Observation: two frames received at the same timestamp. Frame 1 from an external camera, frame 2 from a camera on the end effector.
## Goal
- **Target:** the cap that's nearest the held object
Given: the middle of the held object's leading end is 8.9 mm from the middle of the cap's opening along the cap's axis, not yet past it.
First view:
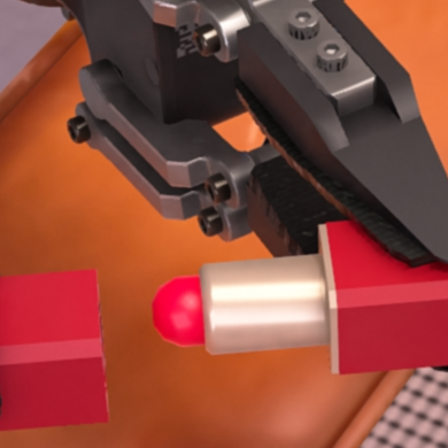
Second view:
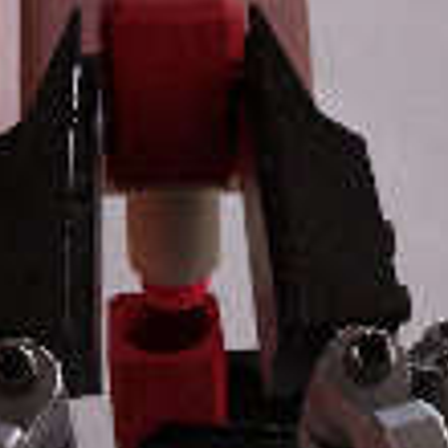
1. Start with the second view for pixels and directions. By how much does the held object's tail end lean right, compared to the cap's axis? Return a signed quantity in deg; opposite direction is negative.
0
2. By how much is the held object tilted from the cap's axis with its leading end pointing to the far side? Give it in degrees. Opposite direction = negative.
0
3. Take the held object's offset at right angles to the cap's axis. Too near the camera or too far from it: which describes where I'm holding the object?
Too near the camera.
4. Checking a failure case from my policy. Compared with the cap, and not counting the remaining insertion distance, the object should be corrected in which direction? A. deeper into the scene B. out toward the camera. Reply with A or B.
A
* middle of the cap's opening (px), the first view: (102, 345)
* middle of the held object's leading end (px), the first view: (152, 314)
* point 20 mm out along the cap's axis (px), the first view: (219, 335)
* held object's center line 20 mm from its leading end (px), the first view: (269, 304)
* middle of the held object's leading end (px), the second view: (175, 301)
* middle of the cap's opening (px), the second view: (164, 324)
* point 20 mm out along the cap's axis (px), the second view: (160, 237)
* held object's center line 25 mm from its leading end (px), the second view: (172, 181)
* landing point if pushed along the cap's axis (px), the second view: (176, 339)
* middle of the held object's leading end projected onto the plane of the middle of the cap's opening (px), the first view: (100, 318)
